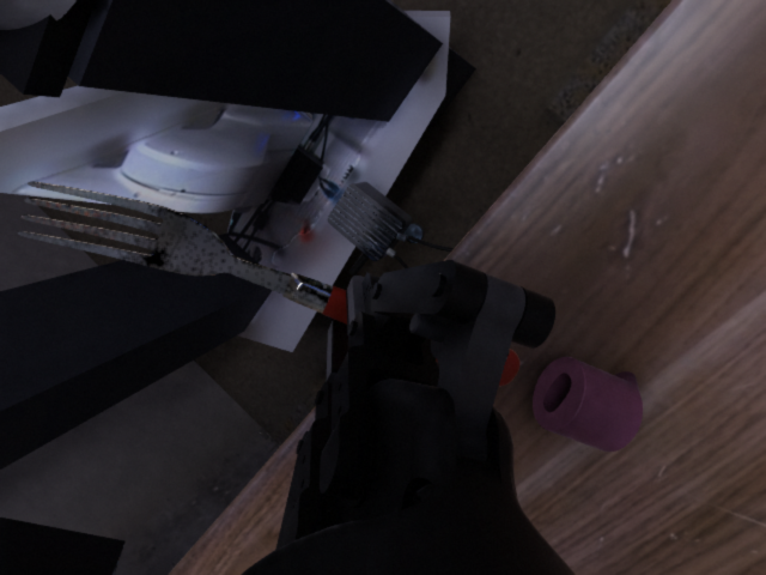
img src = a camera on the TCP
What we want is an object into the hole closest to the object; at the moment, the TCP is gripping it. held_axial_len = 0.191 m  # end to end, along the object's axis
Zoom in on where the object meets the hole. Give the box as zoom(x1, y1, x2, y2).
zoom(480, 330, 600, 450)
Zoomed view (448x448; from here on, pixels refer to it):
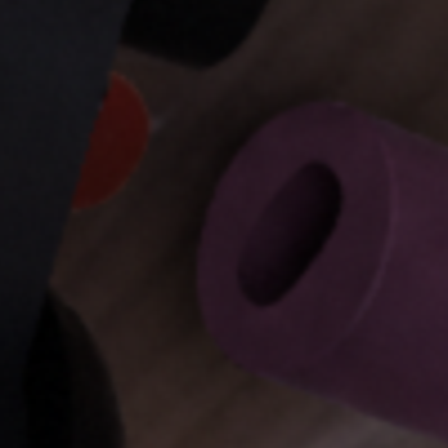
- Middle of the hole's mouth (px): (288, 234)
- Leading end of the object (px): (132, 157)
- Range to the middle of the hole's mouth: 24.7 cm
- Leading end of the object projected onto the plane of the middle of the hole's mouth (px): (291, 221)
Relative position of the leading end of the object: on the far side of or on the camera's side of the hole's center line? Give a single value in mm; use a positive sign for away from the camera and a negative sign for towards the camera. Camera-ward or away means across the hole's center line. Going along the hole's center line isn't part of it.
+0.3
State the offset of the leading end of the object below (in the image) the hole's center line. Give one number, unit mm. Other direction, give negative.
-1.6
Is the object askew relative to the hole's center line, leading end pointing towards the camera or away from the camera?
Towards
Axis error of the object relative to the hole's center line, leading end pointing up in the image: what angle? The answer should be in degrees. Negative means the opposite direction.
+1
